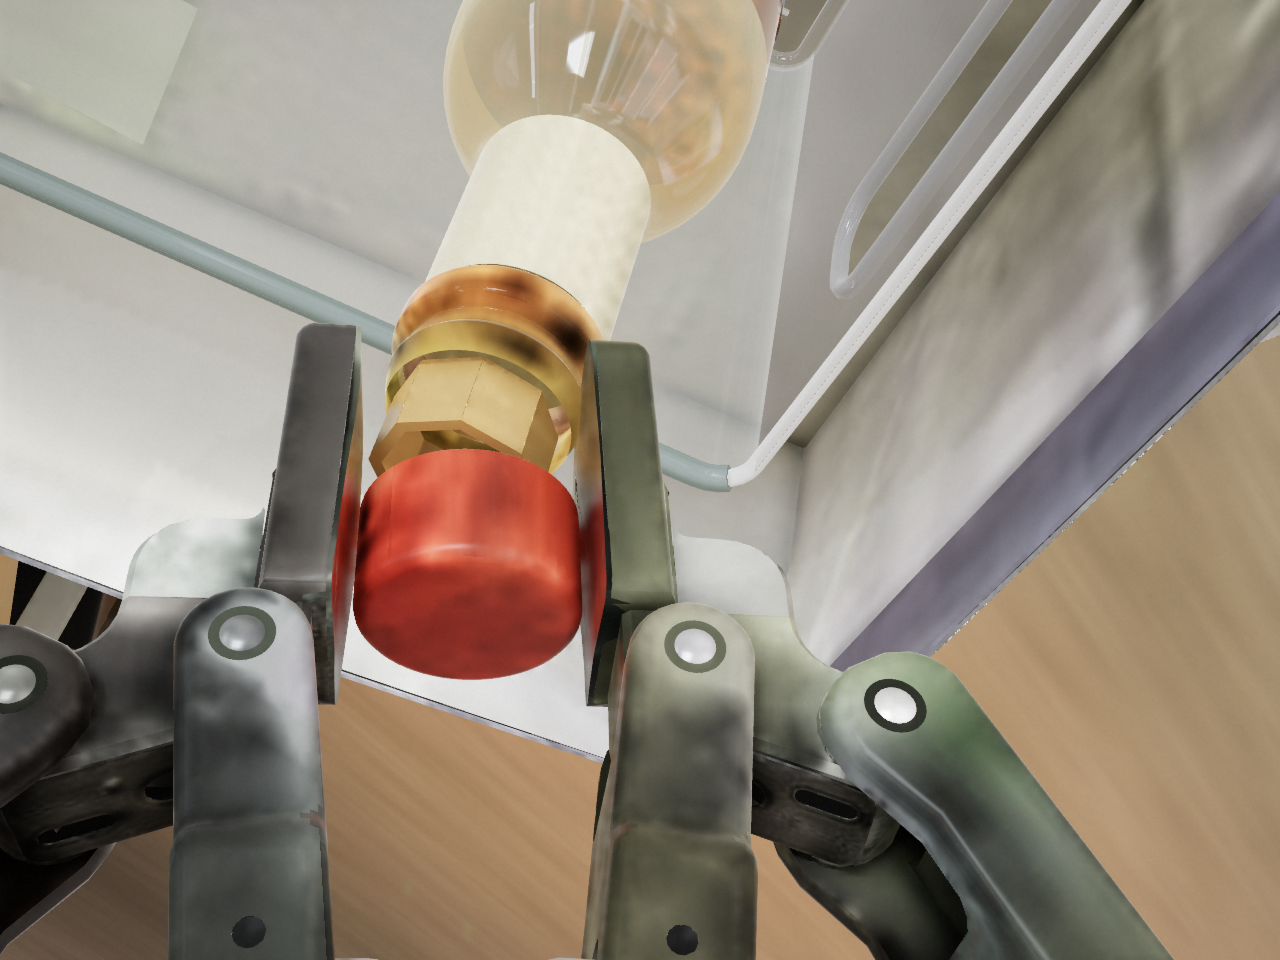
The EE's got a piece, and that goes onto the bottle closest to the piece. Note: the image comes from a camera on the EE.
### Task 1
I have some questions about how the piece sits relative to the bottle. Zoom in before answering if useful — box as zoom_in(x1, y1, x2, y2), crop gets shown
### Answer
zoom_in(330, 310, 670, 650)
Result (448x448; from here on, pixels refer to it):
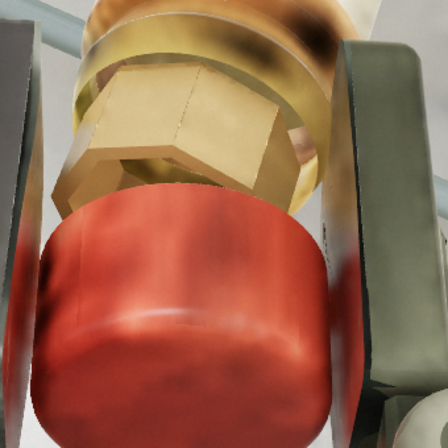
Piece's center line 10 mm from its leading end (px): (180, 373)
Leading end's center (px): (184, 276)
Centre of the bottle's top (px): (164, 224)
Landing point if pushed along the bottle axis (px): (195, 243)
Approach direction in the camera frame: [0.17, -0.72, 0.67]
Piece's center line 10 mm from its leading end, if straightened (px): (153, 367)
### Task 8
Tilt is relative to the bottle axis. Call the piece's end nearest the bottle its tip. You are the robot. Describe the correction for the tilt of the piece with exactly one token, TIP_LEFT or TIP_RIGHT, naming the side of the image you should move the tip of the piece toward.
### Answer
TIP_RIGHT
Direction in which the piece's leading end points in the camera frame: [-0.04, -0.77, 0.63]
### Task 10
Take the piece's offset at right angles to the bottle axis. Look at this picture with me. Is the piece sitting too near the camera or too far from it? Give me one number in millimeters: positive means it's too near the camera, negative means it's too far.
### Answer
-1 mm
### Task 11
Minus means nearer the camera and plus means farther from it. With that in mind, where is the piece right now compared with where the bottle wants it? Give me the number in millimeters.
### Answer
+1 mm
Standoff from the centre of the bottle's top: 4 mm
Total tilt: 13°
